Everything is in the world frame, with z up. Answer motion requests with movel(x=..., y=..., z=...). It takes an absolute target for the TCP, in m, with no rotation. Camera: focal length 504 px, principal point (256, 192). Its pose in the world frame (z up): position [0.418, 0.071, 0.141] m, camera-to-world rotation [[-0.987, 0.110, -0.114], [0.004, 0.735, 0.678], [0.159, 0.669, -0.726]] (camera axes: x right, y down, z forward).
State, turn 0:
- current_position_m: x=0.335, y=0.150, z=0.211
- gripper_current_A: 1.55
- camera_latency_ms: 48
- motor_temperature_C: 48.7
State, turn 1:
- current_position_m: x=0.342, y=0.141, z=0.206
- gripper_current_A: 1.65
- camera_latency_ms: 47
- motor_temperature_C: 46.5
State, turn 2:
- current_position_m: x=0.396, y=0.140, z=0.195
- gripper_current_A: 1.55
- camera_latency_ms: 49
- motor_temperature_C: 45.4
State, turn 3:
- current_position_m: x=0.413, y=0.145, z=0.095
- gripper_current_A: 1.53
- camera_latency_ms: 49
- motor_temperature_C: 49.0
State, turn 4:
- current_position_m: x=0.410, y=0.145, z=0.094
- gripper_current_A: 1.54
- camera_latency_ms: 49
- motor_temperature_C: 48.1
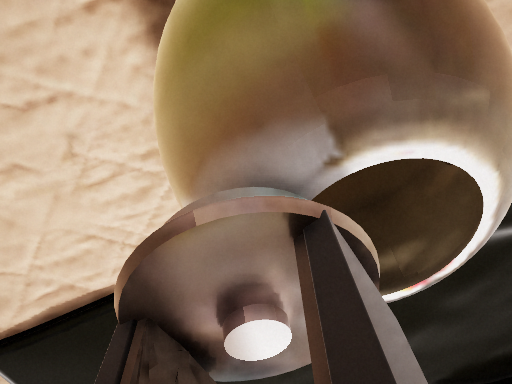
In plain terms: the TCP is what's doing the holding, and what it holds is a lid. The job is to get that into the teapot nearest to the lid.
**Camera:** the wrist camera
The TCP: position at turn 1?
x=0.342, y=0.141, z=0.206

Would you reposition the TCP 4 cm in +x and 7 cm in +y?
movel(x=0.450, y=0.215, z=0.094)

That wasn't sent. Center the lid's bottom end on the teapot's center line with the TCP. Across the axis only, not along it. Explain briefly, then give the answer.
Now at x=0.410, y=0.145, z=0.094
Move by x=-0.027, y=0.000, z=0.000
x: 0.410 - 0.027 = 0.383
y: 0.145 + 0.000 = 0.145
z: 0.094 + 0.000 = 0.094
So: movel(x=0.383, y=0.145, z=0.094)
